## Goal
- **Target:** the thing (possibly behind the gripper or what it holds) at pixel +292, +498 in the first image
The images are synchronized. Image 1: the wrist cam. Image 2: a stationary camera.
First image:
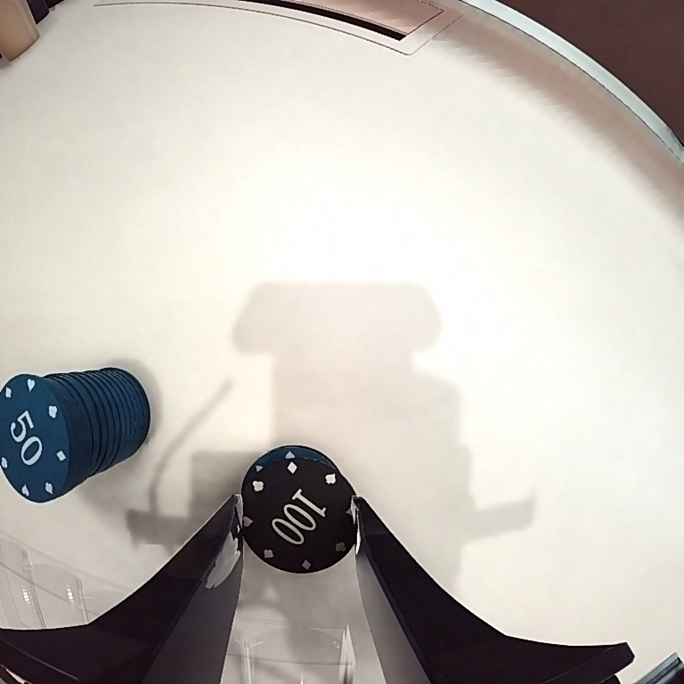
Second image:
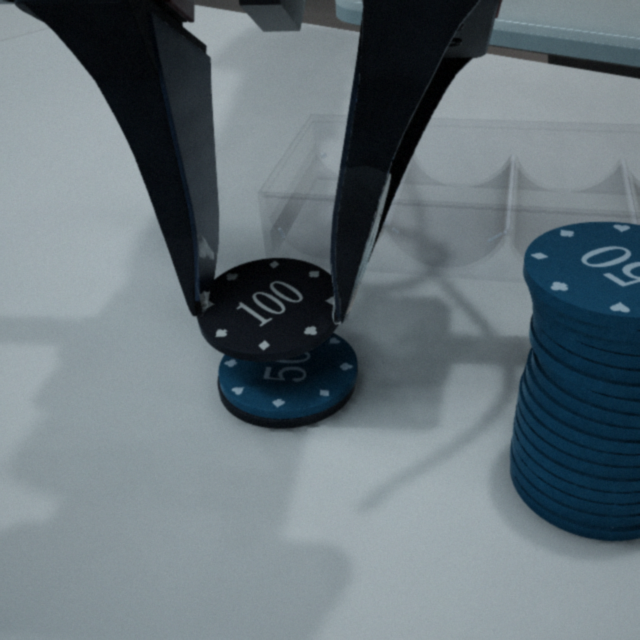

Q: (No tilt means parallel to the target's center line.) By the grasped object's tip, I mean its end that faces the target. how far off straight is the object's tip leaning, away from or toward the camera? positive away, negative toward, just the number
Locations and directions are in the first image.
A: +7°
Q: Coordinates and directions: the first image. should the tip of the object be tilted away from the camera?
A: no
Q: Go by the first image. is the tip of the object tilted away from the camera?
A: yes
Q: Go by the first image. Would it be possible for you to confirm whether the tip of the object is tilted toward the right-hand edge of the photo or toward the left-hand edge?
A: It is tilted toward the right-hand edge.
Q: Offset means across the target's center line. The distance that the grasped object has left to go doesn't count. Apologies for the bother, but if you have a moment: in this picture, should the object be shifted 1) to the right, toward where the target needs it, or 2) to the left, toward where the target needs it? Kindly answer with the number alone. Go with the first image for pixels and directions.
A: 2
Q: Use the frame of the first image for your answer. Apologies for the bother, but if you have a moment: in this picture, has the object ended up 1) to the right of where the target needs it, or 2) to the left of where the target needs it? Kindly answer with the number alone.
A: 1
